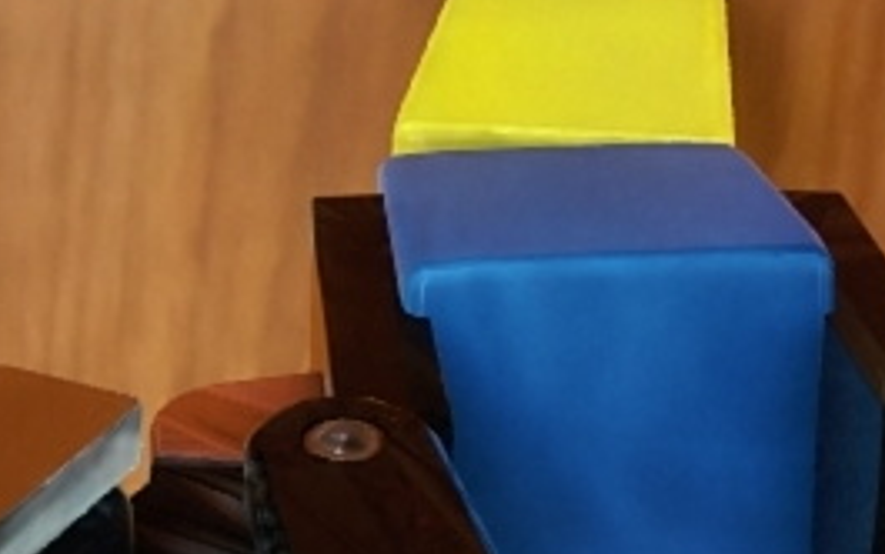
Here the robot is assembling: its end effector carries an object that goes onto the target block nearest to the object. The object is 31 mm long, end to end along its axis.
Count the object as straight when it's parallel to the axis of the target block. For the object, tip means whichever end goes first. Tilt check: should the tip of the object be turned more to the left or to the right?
right

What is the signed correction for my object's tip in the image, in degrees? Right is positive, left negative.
11.1°

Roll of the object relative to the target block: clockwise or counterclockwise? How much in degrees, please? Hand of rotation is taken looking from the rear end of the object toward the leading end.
Counterclockwise, 1.1 degrees

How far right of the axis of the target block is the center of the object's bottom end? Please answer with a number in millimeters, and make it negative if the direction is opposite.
0.2

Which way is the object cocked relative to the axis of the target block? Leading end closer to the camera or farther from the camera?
Farther

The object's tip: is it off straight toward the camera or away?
Away, by 5.4°.

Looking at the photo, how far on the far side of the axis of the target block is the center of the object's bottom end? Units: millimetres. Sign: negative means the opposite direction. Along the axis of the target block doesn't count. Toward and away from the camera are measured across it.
-0.5

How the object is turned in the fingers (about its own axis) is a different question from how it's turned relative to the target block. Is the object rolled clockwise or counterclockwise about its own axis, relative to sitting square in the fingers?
Counterclockwise
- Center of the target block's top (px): (555,291)
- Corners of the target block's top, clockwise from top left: (389,123), (737,139), (718,456), (387,433)
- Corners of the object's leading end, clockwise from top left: (371,146), (737,135), (727,478), (376,490)
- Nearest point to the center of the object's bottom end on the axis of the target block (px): (551,320)
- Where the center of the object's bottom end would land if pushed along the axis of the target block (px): (558,287)
